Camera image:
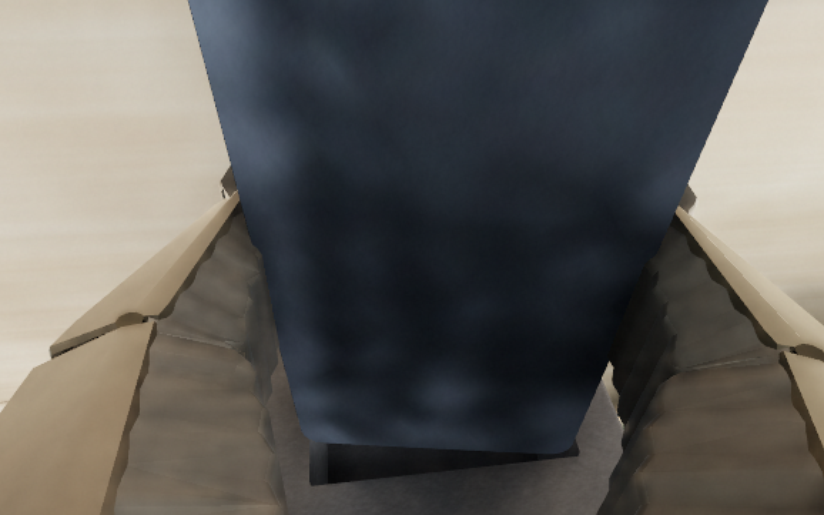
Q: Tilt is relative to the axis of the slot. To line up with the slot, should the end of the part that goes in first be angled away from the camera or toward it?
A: away

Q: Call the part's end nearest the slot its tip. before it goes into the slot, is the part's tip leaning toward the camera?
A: yes

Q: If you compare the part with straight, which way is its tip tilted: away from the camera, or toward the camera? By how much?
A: Toward the camera, 4.5 degrees

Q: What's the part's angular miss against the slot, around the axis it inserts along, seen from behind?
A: 9.0 degrees clockwise
